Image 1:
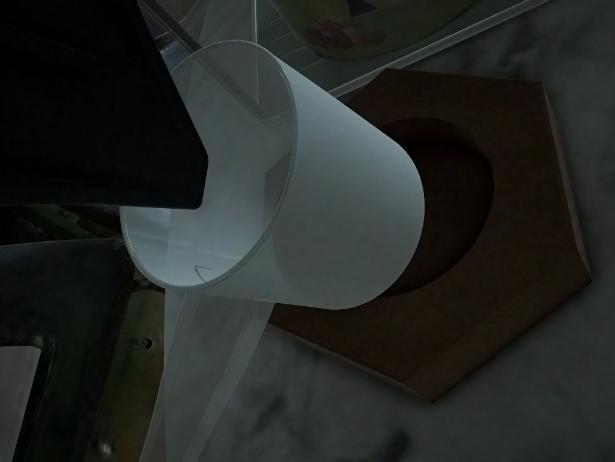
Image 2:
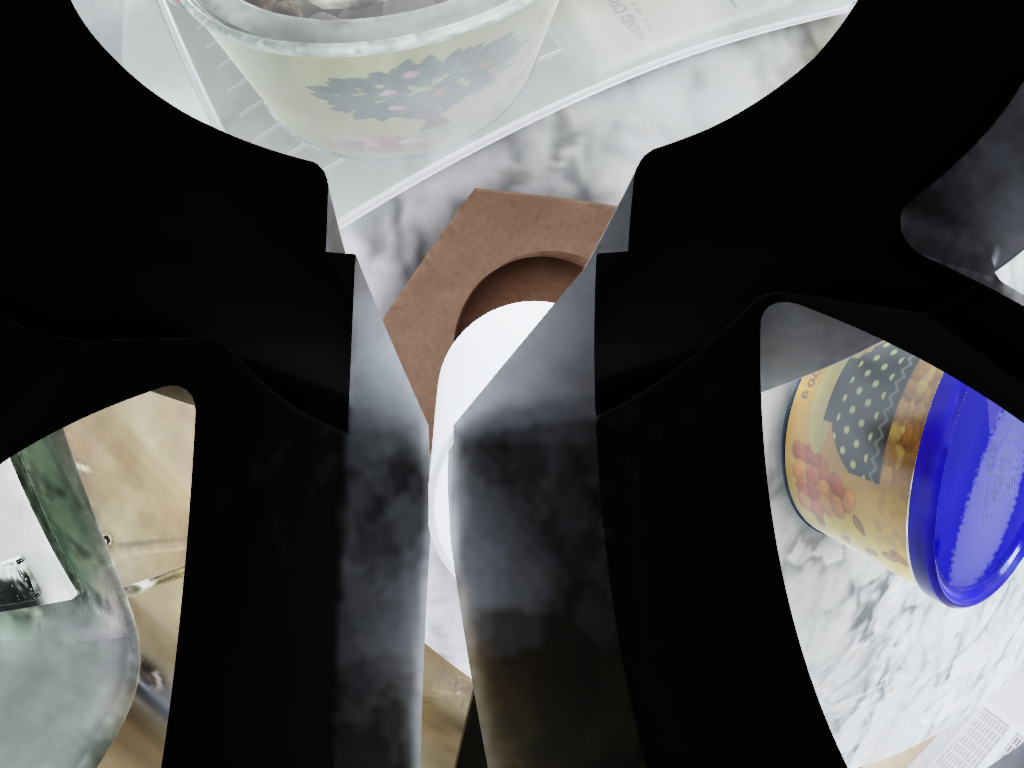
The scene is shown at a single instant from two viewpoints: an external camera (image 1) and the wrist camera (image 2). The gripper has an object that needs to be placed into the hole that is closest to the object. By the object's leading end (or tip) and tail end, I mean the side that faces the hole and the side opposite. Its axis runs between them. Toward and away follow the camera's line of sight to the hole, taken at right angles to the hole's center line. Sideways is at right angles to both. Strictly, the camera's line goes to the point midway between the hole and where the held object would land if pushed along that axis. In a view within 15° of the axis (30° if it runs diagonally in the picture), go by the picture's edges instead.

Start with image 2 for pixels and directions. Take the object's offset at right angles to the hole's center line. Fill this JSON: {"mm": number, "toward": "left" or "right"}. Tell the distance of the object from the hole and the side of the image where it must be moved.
{"mm": 6.7, "toward": "right"}
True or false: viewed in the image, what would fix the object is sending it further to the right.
True
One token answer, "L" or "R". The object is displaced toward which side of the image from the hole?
L
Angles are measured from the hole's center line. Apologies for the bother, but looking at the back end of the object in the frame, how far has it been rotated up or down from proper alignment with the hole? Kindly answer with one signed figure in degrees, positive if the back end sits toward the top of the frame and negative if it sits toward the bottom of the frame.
-15°
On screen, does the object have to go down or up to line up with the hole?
Up
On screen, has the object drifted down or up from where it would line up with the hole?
Down
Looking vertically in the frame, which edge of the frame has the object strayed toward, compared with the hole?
The bottom edge
